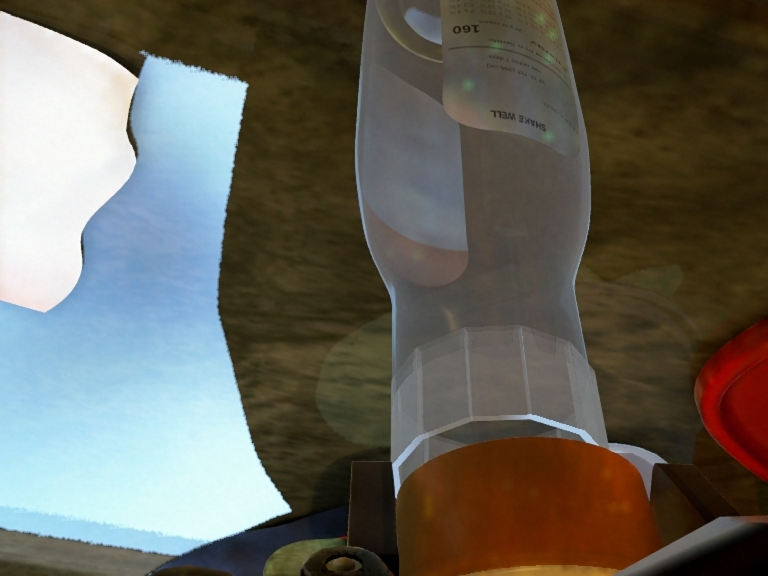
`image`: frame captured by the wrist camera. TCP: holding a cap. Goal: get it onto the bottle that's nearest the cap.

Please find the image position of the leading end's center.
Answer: (518, 498)
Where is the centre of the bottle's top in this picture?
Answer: (500, 478)
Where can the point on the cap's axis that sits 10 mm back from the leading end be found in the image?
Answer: (524, 550)
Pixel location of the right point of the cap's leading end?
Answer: (644, 489)
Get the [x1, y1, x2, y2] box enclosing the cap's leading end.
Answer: [397, 436, 643, 549]
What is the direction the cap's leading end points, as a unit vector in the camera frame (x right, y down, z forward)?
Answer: [-0.01, -0.77, 0.64]
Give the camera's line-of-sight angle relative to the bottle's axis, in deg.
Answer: 58°
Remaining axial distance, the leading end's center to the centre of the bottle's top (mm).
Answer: 3.5 mm
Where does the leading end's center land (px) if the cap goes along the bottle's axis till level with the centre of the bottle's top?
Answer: (517, 482)
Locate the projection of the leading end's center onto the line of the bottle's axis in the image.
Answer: (501, 494)
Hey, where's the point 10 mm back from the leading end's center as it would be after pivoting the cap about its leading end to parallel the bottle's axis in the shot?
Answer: (523, 548)
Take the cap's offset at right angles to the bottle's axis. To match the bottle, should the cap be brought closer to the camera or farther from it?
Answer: Closer
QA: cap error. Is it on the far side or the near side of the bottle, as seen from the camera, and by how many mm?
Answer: Far side, 1.8 mm
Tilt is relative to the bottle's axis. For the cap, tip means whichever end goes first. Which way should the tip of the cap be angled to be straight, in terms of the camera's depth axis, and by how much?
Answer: Away from the camera, 4°
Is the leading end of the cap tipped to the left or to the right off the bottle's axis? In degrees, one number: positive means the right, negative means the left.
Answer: -1
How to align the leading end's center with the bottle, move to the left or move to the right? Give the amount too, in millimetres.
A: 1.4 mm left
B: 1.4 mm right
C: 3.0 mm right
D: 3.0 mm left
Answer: D
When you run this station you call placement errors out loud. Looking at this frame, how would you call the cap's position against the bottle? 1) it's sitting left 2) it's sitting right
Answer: 2
